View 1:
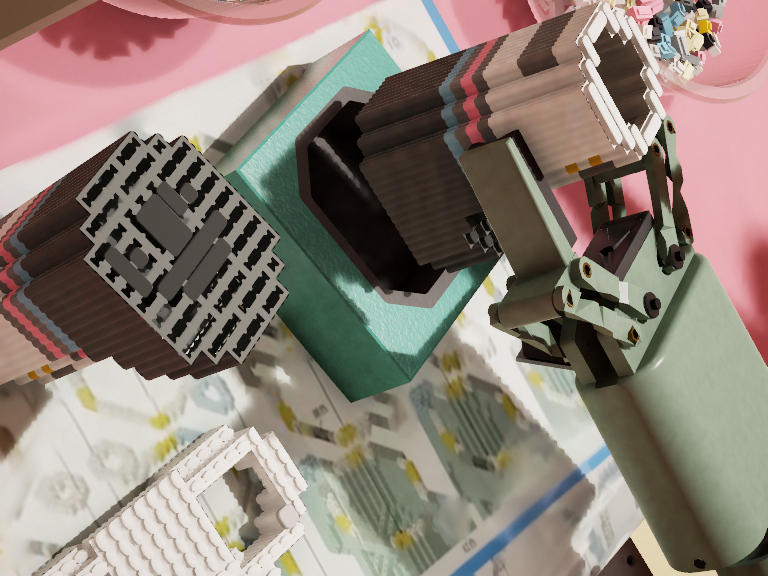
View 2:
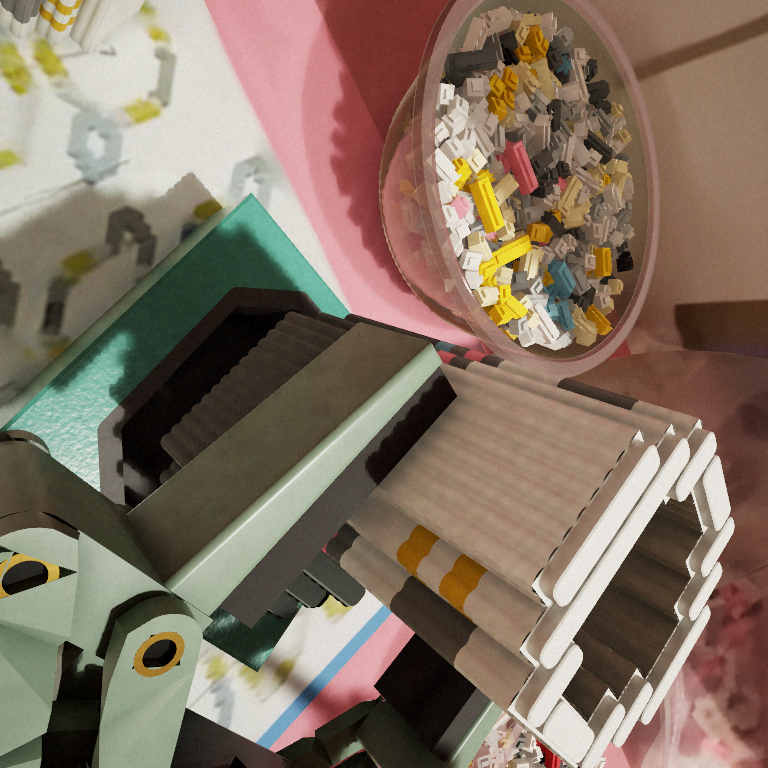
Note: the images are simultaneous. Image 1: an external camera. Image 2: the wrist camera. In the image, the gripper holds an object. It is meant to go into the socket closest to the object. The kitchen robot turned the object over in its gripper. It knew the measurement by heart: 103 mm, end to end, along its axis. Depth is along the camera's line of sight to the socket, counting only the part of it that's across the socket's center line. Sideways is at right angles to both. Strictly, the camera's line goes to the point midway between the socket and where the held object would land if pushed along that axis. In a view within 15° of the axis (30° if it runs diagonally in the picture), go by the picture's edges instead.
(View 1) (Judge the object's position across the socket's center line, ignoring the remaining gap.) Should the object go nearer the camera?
Yes
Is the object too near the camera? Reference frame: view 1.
No
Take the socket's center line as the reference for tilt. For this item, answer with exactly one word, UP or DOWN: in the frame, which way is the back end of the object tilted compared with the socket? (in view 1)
DOWN
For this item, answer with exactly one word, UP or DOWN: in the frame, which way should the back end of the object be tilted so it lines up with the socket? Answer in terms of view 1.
UP
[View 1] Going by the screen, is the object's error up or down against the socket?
The error is up on the screen.
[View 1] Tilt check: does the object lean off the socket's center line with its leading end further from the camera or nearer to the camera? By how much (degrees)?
Nearer, 11°
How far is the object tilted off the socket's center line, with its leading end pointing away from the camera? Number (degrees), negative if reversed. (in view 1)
-11
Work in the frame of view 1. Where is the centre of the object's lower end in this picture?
(418, 175)
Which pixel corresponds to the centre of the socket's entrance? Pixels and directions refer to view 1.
(387, 197)
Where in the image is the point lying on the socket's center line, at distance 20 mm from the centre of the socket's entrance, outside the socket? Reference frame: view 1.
(419, 182)
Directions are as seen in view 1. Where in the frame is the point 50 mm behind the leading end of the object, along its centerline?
(519, 141)
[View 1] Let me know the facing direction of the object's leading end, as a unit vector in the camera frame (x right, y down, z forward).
[-0.78, 0.23, 0.58]
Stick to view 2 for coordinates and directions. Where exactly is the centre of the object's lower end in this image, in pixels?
(296, 443)
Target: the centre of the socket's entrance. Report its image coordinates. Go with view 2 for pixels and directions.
(258, 433)
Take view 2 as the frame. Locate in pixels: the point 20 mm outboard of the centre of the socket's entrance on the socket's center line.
(288, 441)
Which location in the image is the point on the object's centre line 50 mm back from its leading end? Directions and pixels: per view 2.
(400, 514)
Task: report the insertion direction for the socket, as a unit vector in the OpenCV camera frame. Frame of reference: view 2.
[-0.61, -0.03, 0.79]
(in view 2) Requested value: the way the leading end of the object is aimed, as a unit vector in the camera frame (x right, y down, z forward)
[-0.60, -0.24, 0.76]
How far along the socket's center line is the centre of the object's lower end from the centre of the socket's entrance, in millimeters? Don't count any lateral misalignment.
18.9 mm
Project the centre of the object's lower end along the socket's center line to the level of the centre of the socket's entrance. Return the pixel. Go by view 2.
(268, 436)
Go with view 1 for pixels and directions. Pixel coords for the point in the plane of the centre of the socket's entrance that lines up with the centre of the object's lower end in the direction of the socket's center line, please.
(389, 189)
